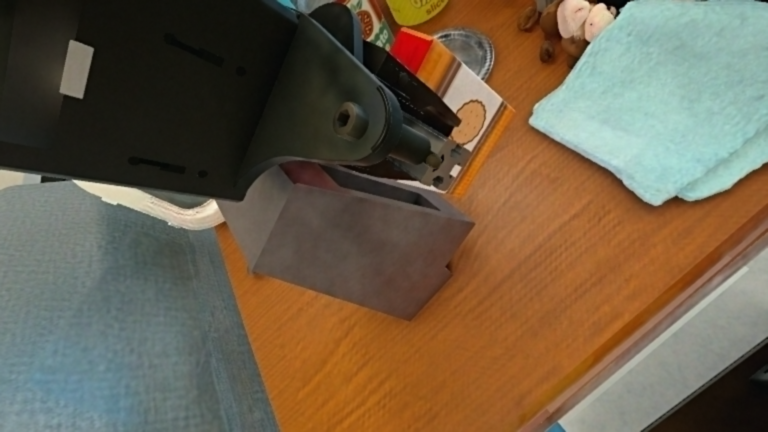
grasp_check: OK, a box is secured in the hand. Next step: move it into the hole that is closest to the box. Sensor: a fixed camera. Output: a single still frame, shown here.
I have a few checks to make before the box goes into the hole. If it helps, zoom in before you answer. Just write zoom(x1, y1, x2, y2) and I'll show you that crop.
zoom(280, 0, 550, 270)
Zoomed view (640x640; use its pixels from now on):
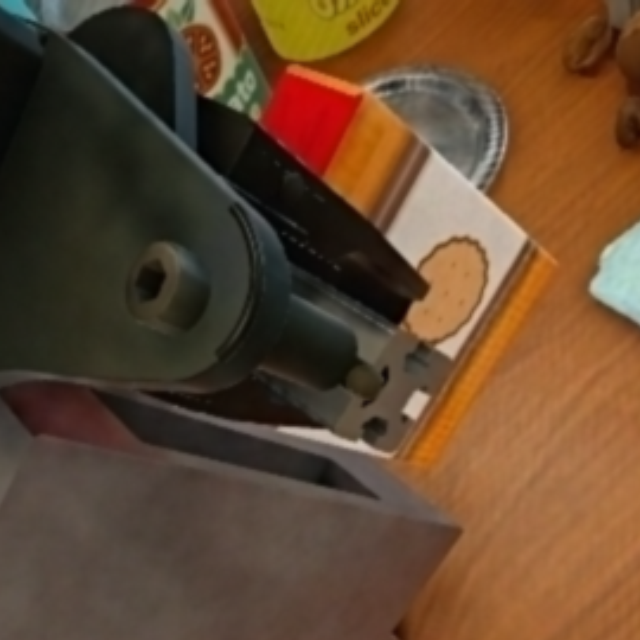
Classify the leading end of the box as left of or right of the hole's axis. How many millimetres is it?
5.7 mm right
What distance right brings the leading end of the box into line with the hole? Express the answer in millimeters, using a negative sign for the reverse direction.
-5.7
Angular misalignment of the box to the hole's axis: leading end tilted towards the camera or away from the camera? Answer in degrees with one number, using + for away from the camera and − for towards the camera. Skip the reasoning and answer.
+1
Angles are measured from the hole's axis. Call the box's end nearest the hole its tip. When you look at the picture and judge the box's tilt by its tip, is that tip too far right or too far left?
The tip is too far right.
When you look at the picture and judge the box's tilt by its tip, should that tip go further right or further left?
The tip should go further left.
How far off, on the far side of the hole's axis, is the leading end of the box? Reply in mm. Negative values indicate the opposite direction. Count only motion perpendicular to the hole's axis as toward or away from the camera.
-1.2
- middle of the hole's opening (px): [257, 452]
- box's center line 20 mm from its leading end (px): [363, 329]
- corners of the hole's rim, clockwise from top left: [86, 386], [331, 458], [383, 501], [141, 442]
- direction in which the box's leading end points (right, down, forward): [-0.46, 0.83, 0.32]
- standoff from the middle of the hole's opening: 10.0 mm
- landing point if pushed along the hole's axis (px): [281, 468]
